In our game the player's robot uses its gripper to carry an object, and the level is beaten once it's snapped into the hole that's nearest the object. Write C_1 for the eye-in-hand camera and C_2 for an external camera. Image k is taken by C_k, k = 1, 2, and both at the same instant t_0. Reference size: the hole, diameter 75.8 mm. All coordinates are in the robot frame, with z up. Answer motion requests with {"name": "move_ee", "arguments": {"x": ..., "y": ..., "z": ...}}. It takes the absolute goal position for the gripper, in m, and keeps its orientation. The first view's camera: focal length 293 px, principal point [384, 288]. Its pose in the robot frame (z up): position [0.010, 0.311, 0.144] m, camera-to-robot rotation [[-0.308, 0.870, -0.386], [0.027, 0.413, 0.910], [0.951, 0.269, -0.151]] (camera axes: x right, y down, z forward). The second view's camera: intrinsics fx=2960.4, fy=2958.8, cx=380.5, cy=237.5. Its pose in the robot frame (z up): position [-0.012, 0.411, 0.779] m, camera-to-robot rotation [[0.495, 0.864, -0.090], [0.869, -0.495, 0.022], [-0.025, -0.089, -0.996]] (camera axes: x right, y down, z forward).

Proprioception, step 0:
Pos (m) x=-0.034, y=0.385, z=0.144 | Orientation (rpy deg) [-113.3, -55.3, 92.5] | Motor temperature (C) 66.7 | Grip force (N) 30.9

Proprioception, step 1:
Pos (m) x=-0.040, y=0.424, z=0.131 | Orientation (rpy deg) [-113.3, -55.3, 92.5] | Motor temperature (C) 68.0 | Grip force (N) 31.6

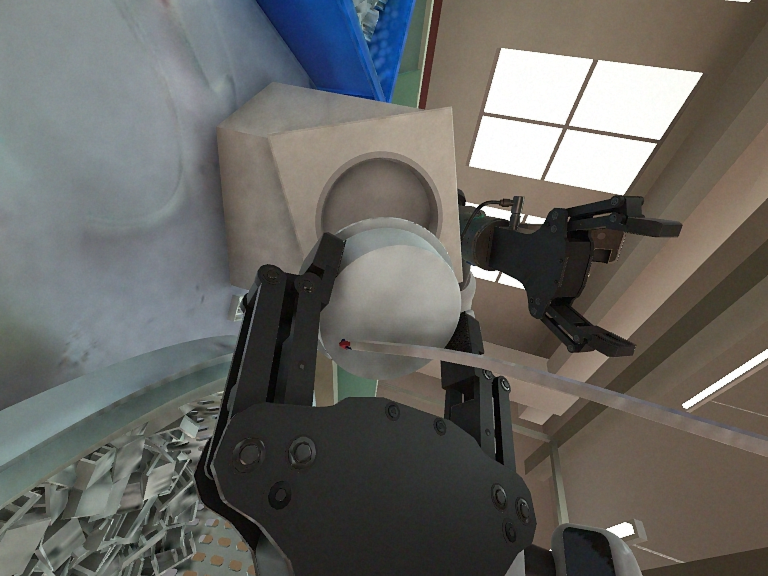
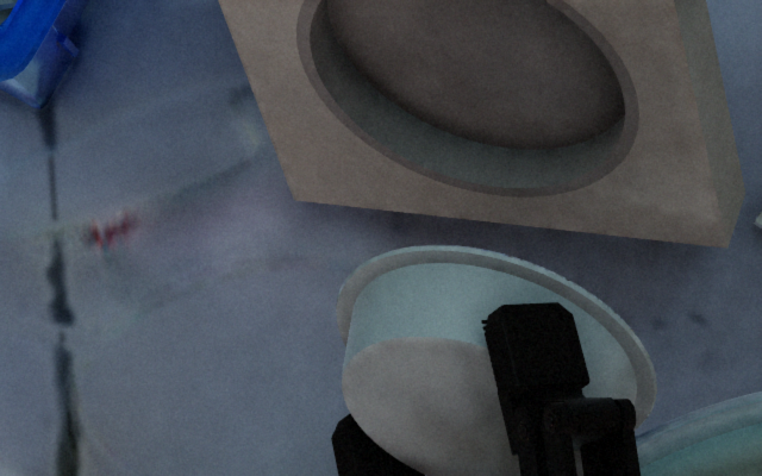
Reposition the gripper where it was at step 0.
{"name": "move_ee", "arguments": {"x": -0.034, "y": 0.385, "z": 0.144}}
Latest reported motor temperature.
68.0 C
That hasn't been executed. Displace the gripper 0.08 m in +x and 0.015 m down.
{"name": "move_ee", "arguments": {"x": 0.040, "y": 0.424, "z": 0.116}}
